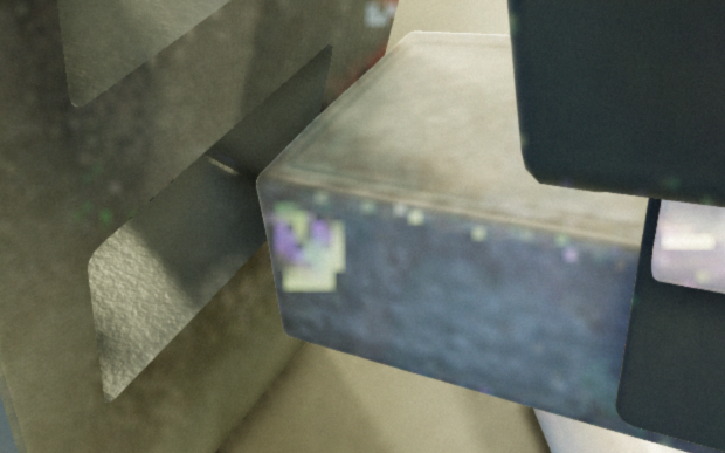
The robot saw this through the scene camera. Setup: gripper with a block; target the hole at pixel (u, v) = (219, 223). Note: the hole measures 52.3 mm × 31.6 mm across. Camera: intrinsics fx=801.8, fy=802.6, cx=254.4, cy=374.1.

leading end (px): [344, 178]
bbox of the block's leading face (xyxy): [243, 26, 413, 339]
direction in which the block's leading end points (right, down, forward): [-0.82, -0.27, 0.51]
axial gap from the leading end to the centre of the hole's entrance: 5 mm
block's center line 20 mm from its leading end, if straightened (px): [452, 235]
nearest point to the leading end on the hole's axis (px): [252, 242]
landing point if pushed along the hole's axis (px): [316, 163]
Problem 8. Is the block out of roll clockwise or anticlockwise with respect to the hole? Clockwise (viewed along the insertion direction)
clockwise
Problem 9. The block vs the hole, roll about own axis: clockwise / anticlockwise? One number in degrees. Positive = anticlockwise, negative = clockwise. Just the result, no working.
-2
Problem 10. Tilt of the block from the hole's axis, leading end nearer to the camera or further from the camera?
further
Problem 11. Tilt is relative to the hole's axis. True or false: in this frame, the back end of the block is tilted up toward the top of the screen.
True
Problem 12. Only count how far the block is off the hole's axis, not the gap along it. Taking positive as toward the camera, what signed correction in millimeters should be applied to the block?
+26 mm
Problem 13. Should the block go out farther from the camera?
No
